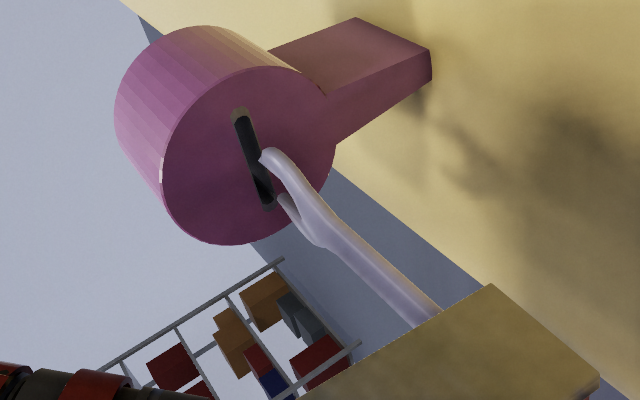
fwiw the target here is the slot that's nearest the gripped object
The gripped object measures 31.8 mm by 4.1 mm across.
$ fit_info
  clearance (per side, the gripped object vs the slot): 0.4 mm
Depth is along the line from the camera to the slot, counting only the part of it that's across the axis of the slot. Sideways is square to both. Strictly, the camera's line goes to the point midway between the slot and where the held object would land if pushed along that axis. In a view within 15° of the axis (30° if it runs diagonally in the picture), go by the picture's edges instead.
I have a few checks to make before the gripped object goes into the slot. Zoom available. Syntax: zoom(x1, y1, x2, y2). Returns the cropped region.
zoom(110, 0, 500, 390)
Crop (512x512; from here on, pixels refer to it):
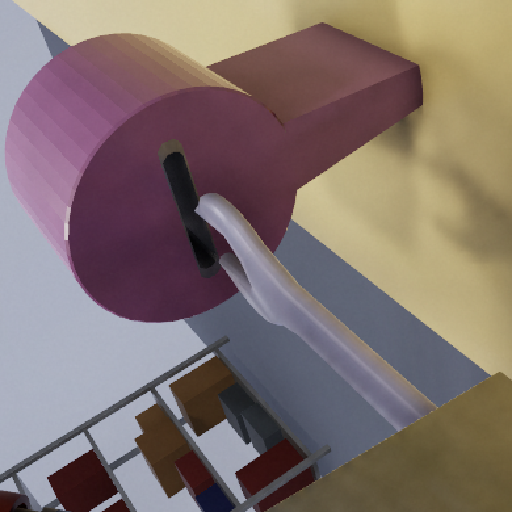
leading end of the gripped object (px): (211, 229)
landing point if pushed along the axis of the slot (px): (203, 222)
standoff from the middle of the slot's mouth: 3.7 mm

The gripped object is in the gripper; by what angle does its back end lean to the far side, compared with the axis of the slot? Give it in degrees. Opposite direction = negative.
-5

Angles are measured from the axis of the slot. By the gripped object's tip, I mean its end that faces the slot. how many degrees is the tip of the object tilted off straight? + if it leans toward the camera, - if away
-5°

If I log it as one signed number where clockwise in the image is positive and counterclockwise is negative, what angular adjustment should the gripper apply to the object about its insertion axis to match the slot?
4°

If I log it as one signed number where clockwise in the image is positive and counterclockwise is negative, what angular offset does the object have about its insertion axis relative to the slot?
-4°

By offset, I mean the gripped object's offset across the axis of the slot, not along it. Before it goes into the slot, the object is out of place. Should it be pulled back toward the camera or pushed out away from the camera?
Pulled back
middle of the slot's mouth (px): (191, 213)
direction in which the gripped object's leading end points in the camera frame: [-0.49, -0.43, 0.76]
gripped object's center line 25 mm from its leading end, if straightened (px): (270, 284)
